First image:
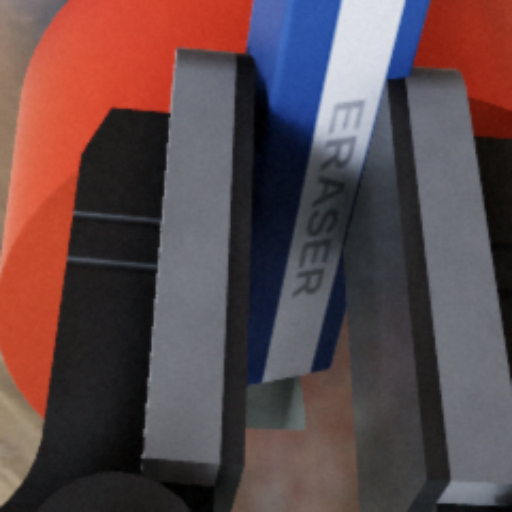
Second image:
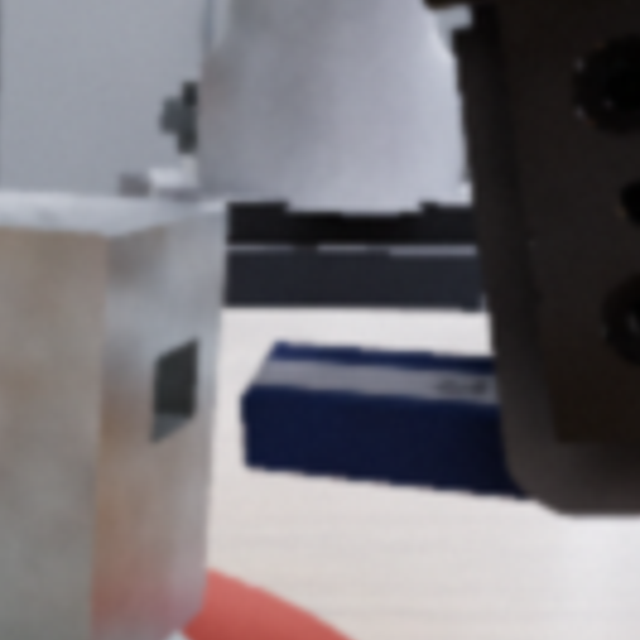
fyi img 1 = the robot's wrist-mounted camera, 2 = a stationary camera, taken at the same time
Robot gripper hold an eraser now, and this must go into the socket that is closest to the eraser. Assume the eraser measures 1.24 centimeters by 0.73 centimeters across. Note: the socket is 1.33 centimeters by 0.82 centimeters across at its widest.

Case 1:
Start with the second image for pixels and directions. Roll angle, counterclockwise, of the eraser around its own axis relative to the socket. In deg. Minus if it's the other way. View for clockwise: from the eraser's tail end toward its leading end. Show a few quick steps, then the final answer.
Across its leading end, its midline runs from x=256, y=366 to x=259, y=439
Matched to the socket, that would run from x=259, y=363 to x=256, y=443
So it's rolled about 15° counterclockwise
Final answer: 15
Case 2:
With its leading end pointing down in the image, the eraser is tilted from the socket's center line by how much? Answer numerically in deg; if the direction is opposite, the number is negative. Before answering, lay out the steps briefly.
Leading end at x=258, y=403
10 mm back along its center line: x=377, y=414
If it were straight, that would be at x=377, y=418
The difference has a component of 4.5 px up in the image
At about 11.62 px/mm, that's 4.5 / 11.62 = 0.4 mm
Its tail end leans asin(0.4 / 10) = 2° that way, so its leading end points down in the image
Final answer: 2
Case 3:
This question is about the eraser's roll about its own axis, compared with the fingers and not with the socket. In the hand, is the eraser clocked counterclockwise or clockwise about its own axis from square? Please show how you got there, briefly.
Across its leading end, its midline runs from x=256, y=366 to x=259, y=439
Square in the fingers, that would run from x=259, y=363 to x=256, y=443
So it's rolled about 17° counterclockwise
Final answer: Counterclockwise
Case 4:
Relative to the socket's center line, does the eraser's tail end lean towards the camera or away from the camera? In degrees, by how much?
0 deg
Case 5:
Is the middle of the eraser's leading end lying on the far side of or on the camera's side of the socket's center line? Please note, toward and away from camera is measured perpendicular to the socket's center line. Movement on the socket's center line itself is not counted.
Camera's side
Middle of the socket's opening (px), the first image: x=243, y=396
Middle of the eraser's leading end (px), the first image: x=266, y=353
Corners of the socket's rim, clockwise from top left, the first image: x=183, y=363, x=299, y=367, x=306, y=430, x=184, y=426
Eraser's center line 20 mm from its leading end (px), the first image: x=291, y=232
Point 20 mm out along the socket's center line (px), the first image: x=266, y=278
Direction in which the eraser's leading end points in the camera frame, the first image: [-0.07, 0.75, 0.66]
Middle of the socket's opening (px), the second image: x=176, y=389
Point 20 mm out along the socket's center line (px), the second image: x=407, y=418
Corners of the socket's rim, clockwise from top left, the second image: x=155, y=357, x=199, y=336, x=194, y=419, x=150, y=446
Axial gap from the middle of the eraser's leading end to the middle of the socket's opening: 7.8 mm
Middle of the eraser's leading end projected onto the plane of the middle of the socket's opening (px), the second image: x=171, y=392
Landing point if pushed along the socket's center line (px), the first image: x=257, y=396
